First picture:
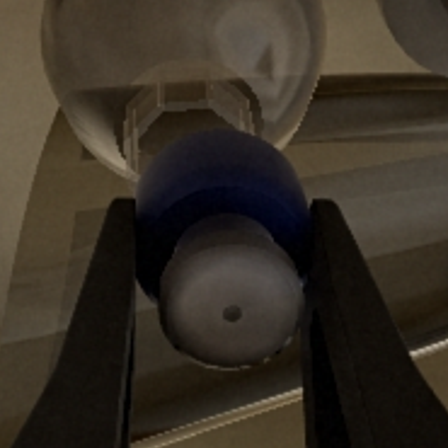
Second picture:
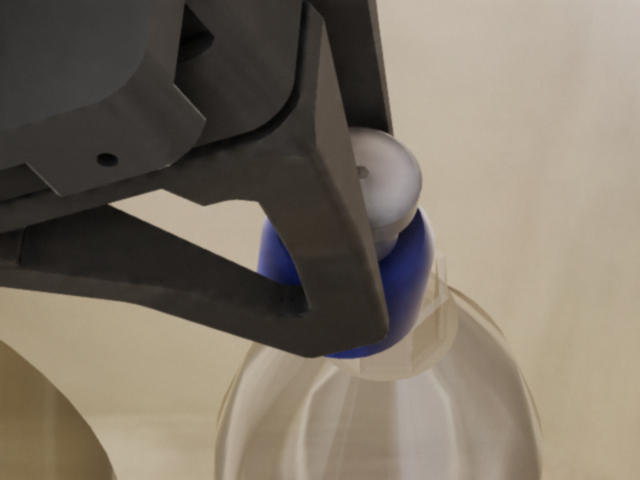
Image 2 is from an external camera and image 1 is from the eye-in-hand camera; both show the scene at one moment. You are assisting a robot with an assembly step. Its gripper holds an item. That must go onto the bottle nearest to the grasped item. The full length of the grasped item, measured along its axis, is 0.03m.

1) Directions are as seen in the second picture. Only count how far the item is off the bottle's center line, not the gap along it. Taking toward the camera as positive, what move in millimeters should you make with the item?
-4.1 mm
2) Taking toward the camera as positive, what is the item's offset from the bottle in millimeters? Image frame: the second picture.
4.1 mm
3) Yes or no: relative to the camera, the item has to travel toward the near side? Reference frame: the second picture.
No
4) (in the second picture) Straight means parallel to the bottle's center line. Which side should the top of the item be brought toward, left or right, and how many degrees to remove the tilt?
Left, 5°
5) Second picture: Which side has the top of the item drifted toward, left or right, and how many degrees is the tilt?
Right, 5°
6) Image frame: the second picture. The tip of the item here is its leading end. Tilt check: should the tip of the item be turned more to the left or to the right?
right
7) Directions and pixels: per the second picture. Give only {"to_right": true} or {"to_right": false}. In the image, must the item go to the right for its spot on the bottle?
{"to_right": true}
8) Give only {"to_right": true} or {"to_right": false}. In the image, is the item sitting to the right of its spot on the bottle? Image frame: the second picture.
{"to_right": false}
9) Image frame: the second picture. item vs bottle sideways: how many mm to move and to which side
6.9 mm, right
